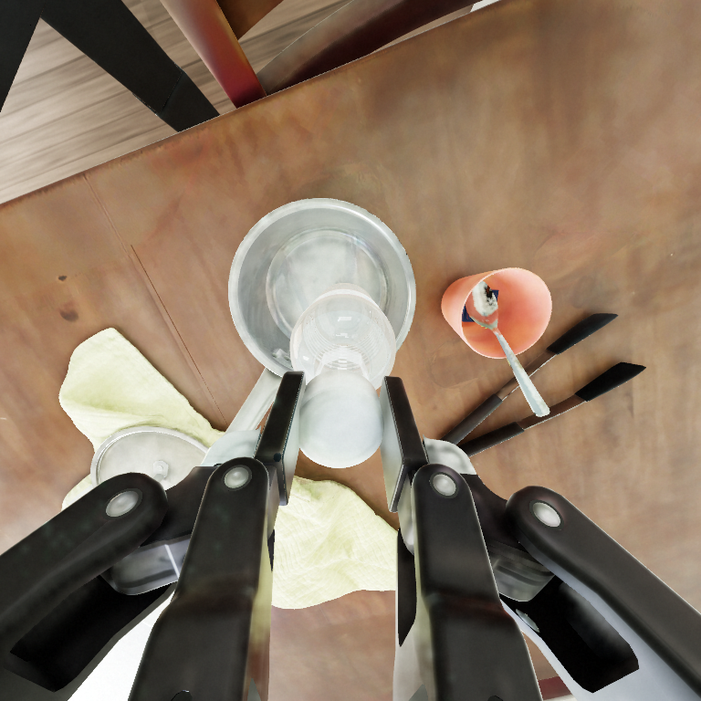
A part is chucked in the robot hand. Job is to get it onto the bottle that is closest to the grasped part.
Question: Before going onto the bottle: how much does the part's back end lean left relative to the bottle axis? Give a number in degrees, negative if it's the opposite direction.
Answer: -1.1
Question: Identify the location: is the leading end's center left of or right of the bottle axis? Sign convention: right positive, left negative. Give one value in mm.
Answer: -0.3
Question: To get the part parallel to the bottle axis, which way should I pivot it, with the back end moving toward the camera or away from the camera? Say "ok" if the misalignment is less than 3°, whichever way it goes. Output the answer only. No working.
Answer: ok
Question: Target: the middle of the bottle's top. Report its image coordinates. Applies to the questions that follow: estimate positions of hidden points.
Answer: [341, 381]
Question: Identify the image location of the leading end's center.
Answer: [339, 406]
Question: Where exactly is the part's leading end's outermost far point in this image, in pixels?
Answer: [337, 441]
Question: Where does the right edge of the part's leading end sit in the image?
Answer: [379, 407]
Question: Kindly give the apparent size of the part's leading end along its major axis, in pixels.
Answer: 80 px
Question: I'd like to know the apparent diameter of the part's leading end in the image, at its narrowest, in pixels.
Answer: 72 px
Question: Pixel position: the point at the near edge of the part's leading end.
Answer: [341, 368]
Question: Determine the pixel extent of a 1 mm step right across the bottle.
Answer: 2.3
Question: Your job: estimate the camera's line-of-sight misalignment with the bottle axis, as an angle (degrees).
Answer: 23.4°
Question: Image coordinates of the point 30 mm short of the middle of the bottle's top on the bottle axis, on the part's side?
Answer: [339, 416]
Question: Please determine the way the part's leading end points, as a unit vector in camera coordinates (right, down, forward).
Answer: [-0.03, -0.27, 0.96]
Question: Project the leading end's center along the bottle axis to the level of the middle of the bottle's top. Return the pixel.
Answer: [340, 384]
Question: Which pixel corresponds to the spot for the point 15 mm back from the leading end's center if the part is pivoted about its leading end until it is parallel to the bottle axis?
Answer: [338, 429]
